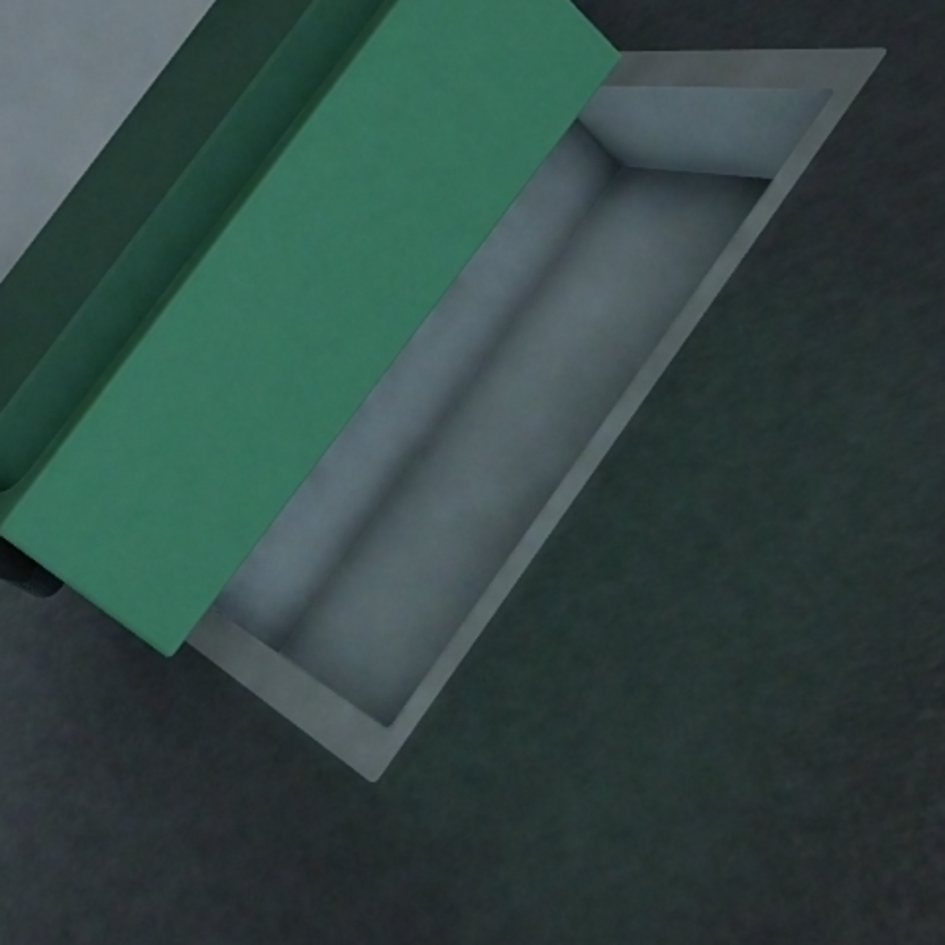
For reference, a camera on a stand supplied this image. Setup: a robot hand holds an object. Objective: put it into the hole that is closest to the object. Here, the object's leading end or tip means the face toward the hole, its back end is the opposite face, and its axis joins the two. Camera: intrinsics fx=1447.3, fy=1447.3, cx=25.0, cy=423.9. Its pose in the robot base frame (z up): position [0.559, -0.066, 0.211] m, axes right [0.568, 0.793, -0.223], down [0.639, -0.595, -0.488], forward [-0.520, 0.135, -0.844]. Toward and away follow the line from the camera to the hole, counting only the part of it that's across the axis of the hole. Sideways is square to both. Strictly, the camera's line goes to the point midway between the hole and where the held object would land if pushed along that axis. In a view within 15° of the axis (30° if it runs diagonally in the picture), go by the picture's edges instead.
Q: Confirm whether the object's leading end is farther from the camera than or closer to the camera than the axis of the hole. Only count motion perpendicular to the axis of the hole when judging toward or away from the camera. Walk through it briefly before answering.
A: Leading end at (313, 334), hole at (479, 367)
Gap along the axis ≈ 15.4 mm
Pushed straight in, it lands at (413, 423)
Its miss has a component of 6.9 px farther from the camera
Scale that way ≈ 6.29 px/mm
Offset = 6.9 / 6.29 = 1.1 mm
Answer: Farther
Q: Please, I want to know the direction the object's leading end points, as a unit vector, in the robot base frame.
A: [0.63, 0.29, -0.71]
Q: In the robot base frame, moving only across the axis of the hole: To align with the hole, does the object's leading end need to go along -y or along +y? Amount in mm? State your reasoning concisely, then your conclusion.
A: Move down in the image ≈ -8.2 mm, along [-0.02, -0.93, -0.38]
Move farther from the camera ≈ -1.1 mm, along [-0.85, 0.22, -0.49]
y: -8.2 × -0.93 + -1.1 × 0.22 = 7.4 mm
Answer: +y, 7.4 mm
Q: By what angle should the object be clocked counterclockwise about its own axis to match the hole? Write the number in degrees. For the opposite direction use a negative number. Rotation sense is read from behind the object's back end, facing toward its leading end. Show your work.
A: Across its leading end, its midline runs from (110, 605) to (515, 67)
Matched to the hole, that would run from (113, 607) to (510, 67)
So it's rolled about 1° clockwise
Answer: 1
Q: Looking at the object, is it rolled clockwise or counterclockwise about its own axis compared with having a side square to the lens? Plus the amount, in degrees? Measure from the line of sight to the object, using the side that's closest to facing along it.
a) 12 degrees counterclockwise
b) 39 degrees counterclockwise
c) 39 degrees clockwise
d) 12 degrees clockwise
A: a
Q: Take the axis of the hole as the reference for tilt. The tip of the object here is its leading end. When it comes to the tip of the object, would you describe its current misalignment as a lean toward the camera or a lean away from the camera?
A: Toward
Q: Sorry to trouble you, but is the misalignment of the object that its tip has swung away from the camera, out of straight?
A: No
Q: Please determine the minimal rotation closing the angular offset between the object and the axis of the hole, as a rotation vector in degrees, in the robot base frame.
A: [-1, 7, 2]
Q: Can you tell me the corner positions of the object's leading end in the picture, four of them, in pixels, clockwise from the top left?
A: (427, 76), (624, 55), (170, 660), (62, 561)
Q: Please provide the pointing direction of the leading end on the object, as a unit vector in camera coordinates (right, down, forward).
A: [0.75, 0.58, 0.31]
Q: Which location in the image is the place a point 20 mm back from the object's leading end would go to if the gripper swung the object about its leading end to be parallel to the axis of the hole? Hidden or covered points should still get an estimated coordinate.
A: (169, 205)
